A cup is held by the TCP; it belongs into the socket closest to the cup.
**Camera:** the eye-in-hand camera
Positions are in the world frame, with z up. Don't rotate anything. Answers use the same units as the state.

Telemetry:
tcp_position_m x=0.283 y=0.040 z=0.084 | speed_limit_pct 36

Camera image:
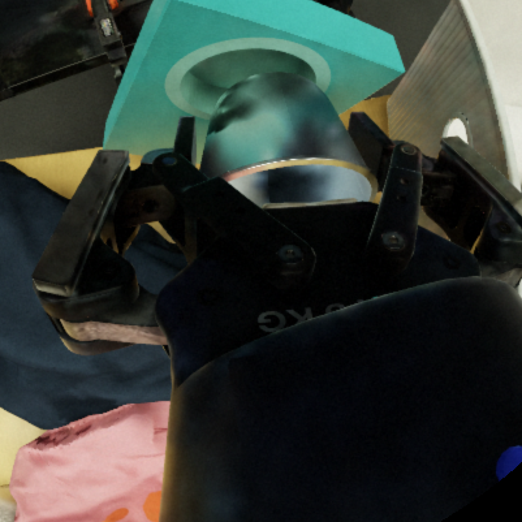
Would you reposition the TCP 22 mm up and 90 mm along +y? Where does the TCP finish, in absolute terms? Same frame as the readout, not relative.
x=0.283 y=0.130 z=0.106
